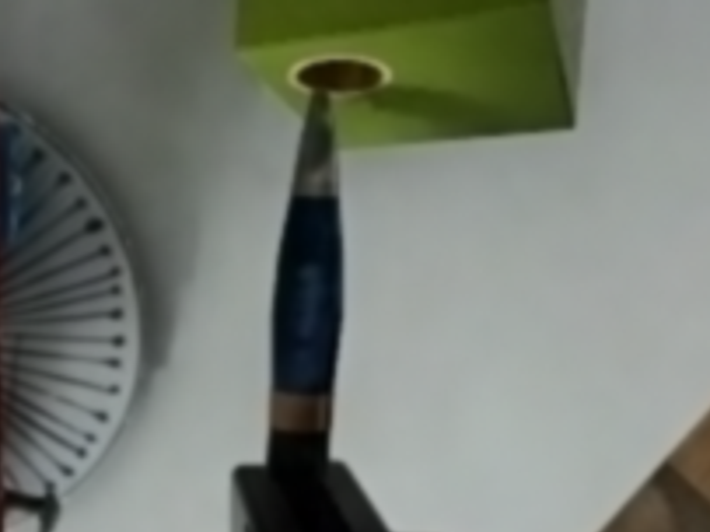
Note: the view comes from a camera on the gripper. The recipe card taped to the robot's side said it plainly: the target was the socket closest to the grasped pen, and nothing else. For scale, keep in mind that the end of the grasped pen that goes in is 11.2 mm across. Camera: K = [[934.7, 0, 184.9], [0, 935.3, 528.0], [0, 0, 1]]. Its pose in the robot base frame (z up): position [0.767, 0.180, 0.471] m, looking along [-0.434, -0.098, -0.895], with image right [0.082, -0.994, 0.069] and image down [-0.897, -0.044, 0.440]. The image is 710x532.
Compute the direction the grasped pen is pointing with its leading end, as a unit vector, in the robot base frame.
[0.99, 0.06, -0.09]
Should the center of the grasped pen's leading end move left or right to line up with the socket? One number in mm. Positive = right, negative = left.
2.5
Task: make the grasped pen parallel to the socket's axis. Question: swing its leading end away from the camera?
Yes
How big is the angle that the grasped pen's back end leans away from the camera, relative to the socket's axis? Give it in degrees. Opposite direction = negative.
15.4
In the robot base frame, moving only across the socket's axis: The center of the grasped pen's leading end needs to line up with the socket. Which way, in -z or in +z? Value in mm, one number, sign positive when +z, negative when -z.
0.2
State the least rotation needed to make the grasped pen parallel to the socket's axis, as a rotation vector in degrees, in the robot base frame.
[-1, 15, -3]
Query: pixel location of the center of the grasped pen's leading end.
(321, 88)
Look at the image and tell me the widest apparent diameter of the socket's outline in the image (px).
87
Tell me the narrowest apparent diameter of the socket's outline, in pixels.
33
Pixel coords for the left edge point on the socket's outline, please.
(295, 76)
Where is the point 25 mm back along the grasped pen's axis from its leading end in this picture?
(310, 263)
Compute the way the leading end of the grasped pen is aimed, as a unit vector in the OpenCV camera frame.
[0.02, -0.93, -0.35]
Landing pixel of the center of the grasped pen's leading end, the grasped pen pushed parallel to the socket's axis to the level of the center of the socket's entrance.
(322, 75)
